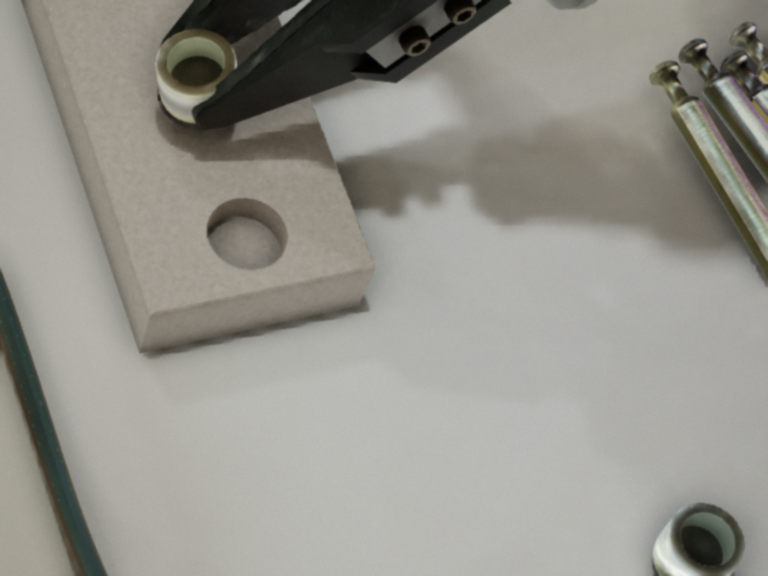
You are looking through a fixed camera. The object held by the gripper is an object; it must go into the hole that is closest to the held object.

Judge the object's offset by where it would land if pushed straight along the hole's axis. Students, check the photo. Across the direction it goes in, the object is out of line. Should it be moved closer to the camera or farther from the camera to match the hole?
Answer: Farther
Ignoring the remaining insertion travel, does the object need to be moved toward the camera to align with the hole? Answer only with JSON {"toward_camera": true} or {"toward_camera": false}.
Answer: {"toward_camera": false}
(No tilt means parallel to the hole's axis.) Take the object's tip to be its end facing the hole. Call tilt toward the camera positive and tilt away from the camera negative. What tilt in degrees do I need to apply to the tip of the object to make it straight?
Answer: +4°
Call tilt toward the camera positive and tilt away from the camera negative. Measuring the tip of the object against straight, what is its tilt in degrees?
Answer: -4°
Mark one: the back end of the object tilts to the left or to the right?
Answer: left
